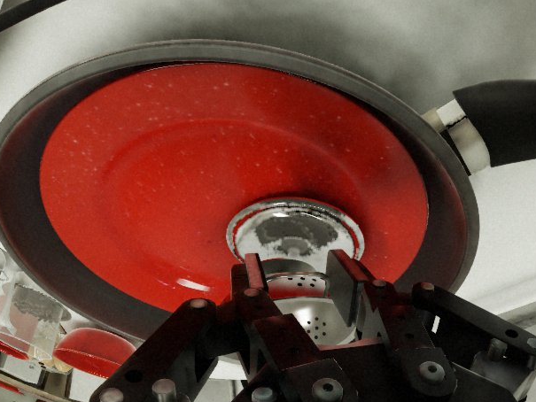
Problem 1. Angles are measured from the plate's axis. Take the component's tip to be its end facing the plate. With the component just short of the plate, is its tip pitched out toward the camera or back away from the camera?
Back away from the camera

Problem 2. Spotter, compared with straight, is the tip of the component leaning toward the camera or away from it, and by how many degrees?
Away from the camera, 3°

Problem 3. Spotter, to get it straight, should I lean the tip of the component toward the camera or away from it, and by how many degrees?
Toward the camera, 3°

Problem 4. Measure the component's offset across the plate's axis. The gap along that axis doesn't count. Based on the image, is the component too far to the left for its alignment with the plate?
No

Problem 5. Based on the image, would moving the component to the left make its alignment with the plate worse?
No

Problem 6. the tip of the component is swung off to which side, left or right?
left

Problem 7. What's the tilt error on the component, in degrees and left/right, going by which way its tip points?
9° left

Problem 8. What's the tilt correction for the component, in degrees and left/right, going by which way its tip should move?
9° right

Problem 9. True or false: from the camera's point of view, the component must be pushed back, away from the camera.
False
